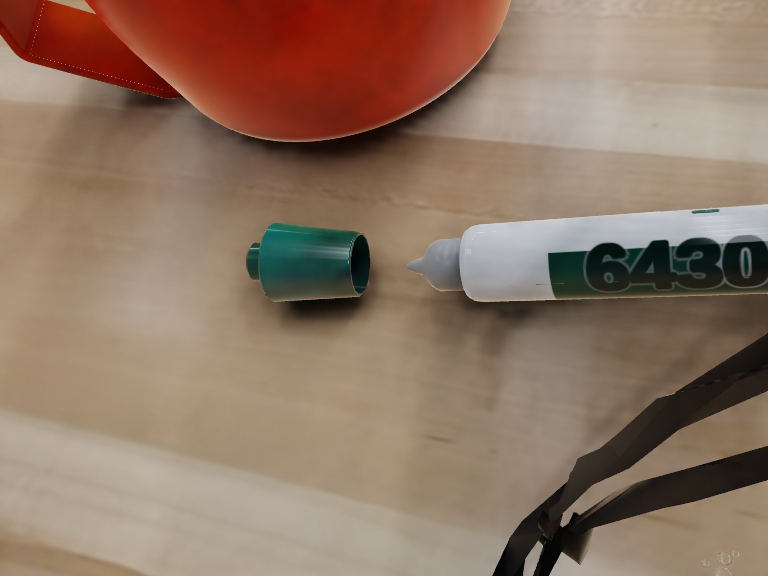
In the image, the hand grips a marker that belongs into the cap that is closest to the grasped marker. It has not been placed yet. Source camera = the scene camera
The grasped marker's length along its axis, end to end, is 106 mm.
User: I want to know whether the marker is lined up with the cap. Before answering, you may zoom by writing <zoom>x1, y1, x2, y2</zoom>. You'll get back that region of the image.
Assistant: <zoom>260, 120, 550, 410</zoom>
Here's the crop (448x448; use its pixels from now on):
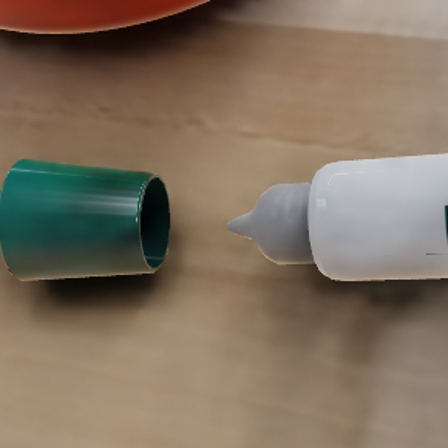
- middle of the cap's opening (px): (155, 222)
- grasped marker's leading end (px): (228, 226)
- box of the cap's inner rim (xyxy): [140, 177, 169, 268]
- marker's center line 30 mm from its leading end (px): (425, 217)
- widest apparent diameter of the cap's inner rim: 91 px
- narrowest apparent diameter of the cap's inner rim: 29 px
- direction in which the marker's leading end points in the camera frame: [-0.92, 0.04, 0.38]
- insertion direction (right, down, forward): [-0.96, -0.03, 0.29]
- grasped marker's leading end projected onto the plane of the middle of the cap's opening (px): (154, 225)
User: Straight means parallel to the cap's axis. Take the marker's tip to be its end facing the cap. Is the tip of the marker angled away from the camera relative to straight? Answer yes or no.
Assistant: yes
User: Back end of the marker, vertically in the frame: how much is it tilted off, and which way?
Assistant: 4°, up
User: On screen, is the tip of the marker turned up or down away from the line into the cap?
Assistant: down
